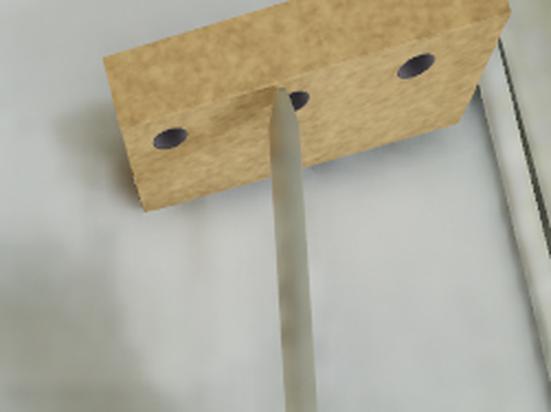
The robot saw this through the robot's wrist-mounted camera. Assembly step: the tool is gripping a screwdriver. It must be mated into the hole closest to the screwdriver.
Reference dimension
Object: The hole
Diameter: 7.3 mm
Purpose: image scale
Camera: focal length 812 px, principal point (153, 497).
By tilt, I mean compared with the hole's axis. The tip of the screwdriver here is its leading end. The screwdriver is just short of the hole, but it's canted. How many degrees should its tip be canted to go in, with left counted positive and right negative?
+11°

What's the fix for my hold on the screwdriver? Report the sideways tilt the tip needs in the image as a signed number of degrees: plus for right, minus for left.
-11°

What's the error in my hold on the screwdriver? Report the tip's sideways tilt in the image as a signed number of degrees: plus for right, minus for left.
11°

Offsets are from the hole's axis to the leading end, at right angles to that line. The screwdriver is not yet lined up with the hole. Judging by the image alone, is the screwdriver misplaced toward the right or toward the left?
Toward the left

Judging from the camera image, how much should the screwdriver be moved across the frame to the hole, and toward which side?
1 mm toward the right

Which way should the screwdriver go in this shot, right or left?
It should go right.

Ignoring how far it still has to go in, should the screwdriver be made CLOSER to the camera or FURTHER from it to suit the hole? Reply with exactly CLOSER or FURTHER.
FURTHER

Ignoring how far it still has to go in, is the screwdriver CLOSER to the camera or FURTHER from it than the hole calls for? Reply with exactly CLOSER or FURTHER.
CLOSER
